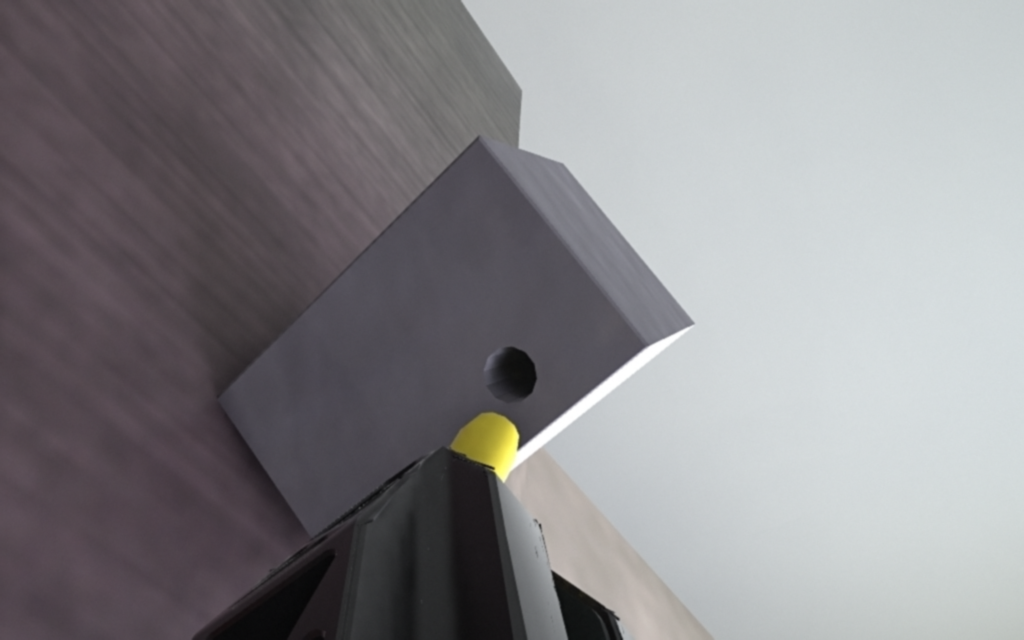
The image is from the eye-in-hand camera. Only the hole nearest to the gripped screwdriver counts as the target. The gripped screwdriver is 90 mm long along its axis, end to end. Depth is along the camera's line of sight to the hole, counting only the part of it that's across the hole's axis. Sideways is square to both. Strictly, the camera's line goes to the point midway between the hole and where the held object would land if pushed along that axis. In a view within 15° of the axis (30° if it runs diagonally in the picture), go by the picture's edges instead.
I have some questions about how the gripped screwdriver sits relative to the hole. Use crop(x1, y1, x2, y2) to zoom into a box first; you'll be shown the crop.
crop(390, 250, 630, 490)
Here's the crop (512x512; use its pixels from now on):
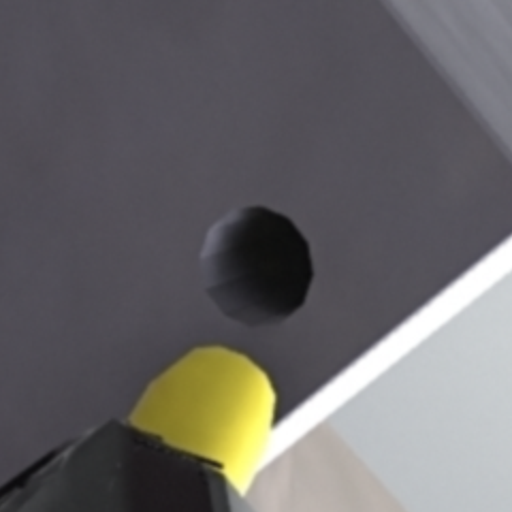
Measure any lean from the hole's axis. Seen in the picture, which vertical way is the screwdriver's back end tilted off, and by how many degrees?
Down, 25°
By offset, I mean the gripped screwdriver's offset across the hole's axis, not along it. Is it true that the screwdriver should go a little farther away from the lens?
Yes
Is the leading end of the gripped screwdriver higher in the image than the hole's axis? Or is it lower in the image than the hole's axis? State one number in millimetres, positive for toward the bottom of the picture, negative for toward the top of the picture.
6.8
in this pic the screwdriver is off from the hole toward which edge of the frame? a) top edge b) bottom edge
b
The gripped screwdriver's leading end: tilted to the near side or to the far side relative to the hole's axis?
Near side
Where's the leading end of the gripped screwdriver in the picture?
[225, 387]
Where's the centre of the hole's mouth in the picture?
[255, 266]
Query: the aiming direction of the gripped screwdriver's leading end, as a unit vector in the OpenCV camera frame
[0.36, -0.54, 0.76]
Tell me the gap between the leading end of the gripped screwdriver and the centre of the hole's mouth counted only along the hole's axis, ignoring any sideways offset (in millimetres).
20.9
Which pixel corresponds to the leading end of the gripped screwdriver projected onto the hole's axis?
[138, 309]
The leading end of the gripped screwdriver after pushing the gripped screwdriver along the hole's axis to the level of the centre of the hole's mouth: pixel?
[332, 332]
